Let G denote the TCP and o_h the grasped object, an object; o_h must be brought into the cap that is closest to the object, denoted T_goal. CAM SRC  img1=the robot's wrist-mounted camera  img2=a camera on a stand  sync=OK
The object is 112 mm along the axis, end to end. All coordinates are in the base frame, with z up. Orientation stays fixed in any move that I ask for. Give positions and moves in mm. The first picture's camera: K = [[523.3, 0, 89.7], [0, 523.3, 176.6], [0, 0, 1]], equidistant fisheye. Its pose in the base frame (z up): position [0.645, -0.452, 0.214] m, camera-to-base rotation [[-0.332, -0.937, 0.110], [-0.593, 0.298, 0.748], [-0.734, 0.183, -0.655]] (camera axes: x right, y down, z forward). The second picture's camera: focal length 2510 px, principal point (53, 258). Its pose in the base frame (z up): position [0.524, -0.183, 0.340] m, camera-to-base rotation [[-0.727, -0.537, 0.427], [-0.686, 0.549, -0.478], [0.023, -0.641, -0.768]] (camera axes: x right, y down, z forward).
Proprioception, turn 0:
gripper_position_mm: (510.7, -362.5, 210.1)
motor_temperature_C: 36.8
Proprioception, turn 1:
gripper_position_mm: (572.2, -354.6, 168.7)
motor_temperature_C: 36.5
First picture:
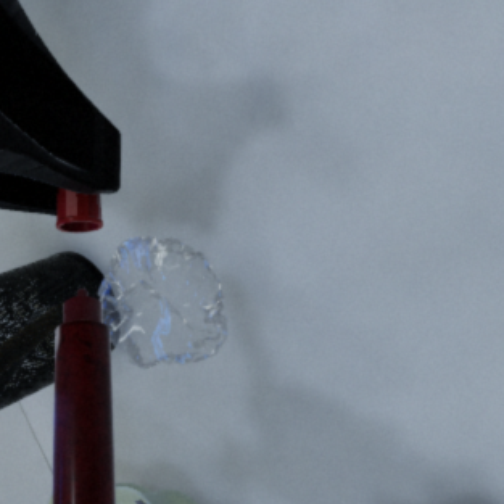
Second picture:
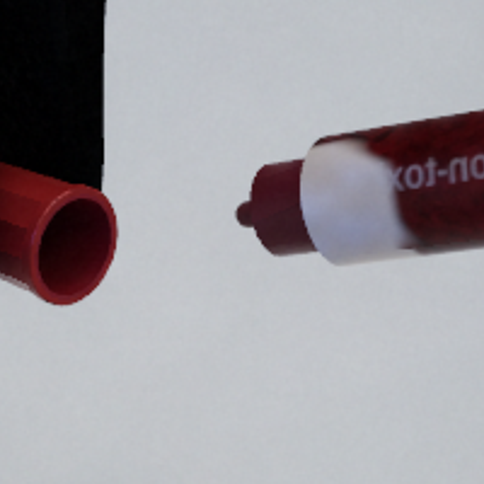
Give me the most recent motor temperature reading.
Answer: 36.5 C
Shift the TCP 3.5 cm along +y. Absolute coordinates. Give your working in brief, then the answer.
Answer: Now at (572.2, -354.6, 168.7)
Move by (0.0, 35.0, 0.0)
x: 572.2 + 0.0 = 572.2
y: -354.6 + 35.0 = -319.6
z: 168.7 + 0.0 = 168.7
=> (572.2, -319.6, 168.7)
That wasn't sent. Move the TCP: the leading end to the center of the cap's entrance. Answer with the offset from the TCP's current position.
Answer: (17.0, 8.1, -12.7)
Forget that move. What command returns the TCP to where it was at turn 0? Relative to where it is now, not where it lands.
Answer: (-61.5, -7.9, 41.4)
